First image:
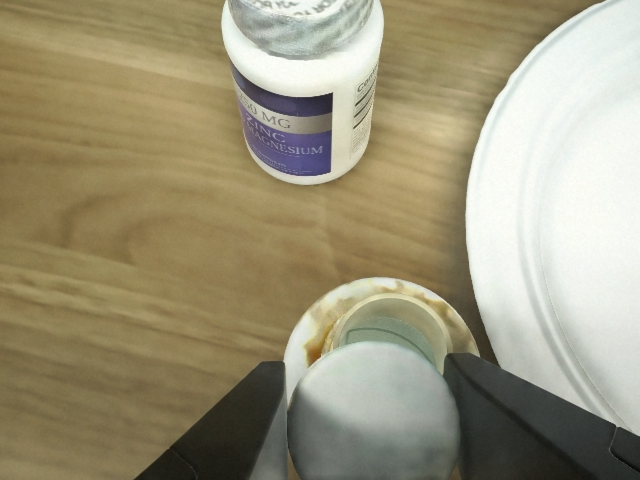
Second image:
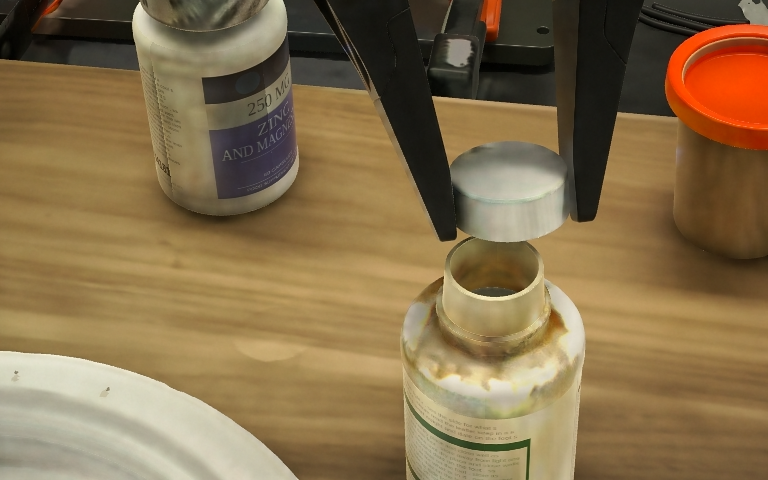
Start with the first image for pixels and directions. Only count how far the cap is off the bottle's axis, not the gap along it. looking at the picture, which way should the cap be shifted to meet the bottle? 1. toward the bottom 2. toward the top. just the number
2
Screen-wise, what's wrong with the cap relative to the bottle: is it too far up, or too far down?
It's too far down on the screen.
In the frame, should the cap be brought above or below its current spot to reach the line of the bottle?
Above
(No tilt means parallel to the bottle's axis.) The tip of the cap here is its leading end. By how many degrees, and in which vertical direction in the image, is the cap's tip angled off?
10° up
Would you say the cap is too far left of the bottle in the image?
Yes
